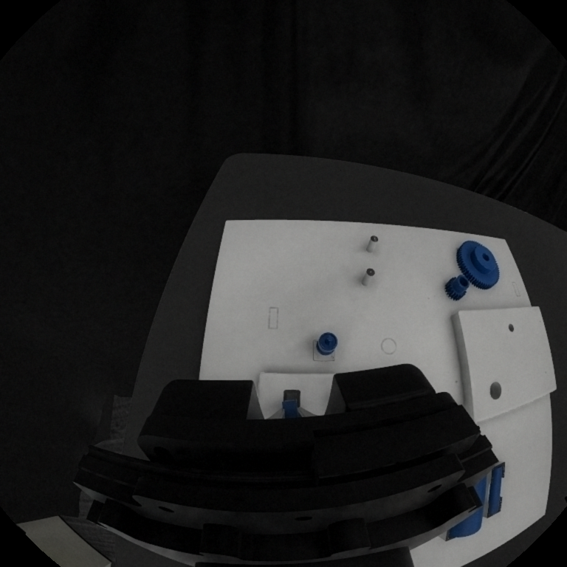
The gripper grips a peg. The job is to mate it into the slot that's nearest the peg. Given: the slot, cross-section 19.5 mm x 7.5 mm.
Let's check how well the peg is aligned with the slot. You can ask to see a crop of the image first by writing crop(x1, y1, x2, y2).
crop(250, 350, 350, 450)
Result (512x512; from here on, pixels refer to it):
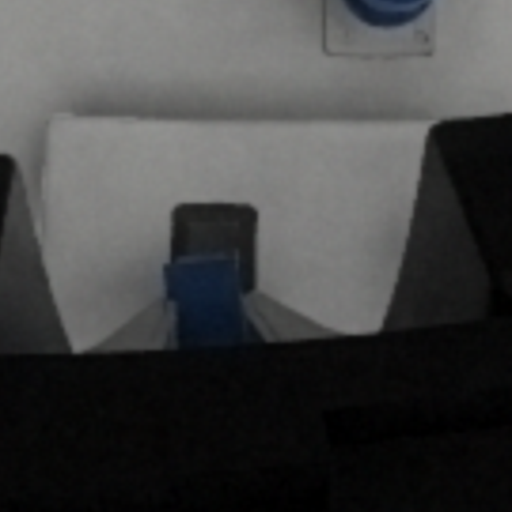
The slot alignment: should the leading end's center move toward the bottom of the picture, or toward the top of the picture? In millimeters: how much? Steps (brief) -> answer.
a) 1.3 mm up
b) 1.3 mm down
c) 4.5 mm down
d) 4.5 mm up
Leading end at (207, 316), slot at (212, 285)
Gap along the axis ≈ 4.0 mm
Pushed straight in, it lands at (207, 316)
Its miss has a component of 30.5 px toward the bottom of the picture
Scale that way ≈ 6.72 px/mm
Offset = 30.5 / 6.72 = 4.5 mm
Answer: d
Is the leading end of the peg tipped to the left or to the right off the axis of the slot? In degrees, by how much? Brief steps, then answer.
Leading end at (207, 316)
10 mm back along its center line: (209, 335)
If it were straight, that would be at (208, 317)
The difference has a component of 1.1 px to the right
At about 7.65 px/mm, that's 1.1 / 7.65 = 0.1 mm
Its tail end leans asin(0.1 / 10) = 1° that way, so its leading end points to the left
Answer: left, 1 degree
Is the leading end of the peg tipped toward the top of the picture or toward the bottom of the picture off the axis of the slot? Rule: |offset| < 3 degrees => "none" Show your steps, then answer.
Leading end at (207, 316)
10 mm back along its center line: (209, 335)
If it were straight, that would be at (208, 317)
The difference has a component of 18.4 px toward the bottom of the picture
At about 7.24 px/mm, that's 18.4 / 7.24 = 2.5 mm
Its tail end leans asin(2.5 / 10) = 14° that way, so its leading end points toward the top of the picture
Answer: up
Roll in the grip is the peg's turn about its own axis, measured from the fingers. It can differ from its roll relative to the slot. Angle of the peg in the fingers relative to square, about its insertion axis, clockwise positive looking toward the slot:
-3°
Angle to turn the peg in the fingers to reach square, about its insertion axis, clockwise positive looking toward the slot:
+3°
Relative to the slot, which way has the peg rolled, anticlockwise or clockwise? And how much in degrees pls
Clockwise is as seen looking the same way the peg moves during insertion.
anticlockwise, 8 degrees
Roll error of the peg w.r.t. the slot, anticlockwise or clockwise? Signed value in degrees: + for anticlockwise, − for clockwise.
8
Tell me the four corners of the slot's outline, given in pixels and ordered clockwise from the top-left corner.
(188, 219), (240, 220), (237, 351), (184, 350)
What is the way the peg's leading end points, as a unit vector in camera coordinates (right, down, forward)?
[0.00, 0.25, 0.97]
